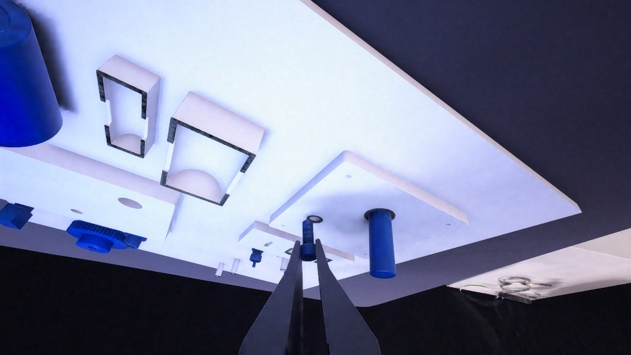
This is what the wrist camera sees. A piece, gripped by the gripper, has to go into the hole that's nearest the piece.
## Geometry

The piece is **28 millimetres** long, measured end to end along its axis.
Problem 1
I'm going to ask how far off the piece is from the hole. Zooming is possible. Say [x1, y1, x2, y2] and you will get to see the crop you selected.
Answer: [260, 180, 360, 280]
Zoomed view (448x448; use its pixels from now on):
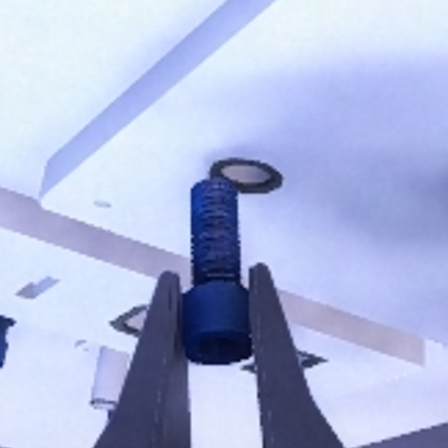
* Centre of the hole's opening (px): [245, 176]
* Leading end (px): [213, 190]
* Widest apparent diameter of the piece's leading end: 48 px
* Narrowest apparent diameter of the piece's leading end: 26 px
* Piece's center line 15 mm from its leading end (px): [216, 271]
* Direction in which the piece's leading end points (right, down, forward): [-0.05, -0.73, 0.68]
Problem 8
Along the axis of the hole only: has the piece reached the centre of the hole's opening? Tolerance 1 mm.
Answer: No
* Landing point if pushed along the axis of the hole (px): [217, 161]
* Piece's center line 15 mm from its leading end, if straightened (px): [202, 275]
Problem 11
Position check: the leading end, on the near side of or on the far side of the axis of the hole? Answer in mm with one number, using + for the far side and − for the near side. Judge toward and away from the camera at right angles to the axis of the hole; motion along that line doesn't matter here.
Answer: -4
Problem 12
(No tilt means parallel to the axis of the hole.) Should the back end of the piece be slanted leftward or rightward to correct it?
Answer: It should be slanted leftward.
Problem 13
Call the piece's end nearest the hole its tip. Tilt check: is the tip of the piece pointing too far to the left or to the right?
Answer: left
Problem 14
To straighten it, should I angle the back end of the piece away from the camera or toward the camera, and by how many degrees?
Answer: Away from the camera, 7.0 degrees
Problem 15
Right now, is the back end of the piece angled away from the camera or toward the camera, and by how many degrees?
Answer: Toward the camera, 7.0 degrees
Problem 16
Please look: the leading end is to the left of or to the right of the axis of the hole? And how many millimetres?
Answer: 5 mm left
